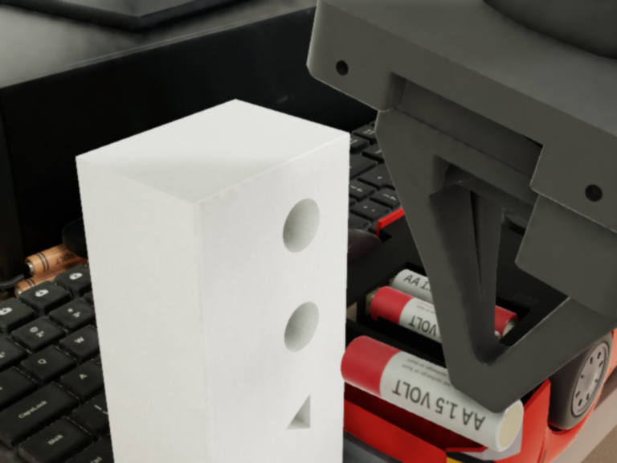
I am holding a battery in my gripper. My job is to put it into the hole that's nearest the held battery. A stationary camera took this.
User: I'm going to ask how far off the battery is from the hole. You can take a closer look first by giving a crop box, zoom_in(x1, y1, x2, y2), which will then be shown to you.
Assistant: zoom_in(230, 173, 520, 463)
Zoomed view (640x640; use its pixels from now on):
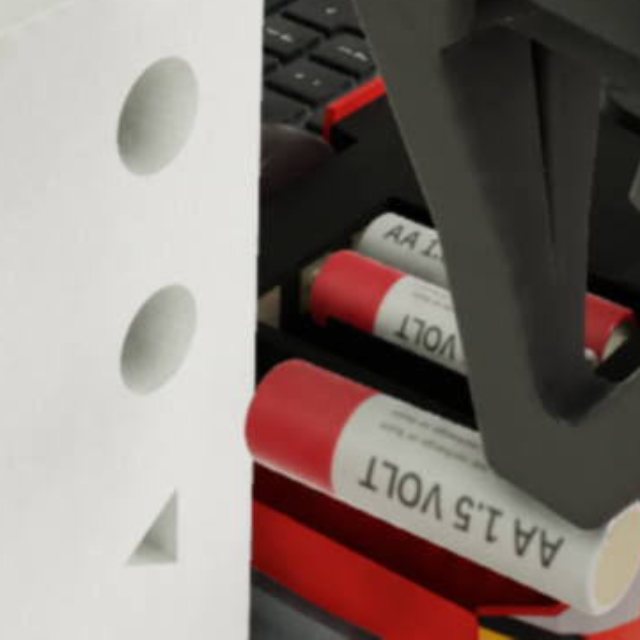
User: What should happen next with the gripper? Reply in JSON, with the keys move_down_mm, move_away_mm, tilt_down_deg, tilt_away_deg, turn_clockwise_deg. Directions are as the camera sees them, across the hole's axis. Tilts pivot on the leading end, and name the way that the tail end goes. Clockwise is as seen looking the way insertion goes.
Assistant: {"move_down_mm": -1.7, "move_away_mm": 0.7, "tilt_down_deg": 2, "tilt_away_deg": 2, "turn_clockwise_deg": 0}
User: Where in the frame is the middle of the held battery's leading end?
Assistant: (268,406)
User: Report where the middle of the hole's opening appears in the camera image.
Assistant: (159,339)
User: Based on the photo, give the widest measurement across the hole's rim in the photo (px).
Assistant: 119
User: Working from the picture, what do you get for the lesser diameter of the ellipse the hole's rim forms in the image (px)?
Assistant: 64
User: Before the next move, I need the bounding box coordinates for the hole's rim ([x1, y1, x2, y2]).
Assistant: [120, 284, 196, 394]
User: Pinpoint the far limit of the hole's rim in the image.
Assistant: (187,353)
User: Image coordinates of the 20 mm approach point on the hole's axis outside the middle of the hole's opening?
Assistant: (279,396)
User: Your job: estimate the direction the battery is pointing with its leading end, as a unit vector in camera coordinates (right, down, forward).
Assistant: [-0.76, -0.26, 0.60]
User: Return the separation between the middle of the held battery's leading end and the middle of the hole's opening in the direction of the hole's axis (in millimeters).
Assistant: 19.7
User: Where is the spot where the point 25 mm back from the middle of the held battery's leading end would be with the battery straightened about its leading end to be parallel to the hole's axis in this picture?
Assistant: (434,484)
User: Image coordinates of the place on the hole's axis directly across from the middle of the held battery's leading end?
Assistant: (276,394)
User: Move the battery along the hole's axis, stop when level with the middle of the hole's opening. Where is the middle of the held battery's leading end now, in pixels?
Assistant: (151,350)
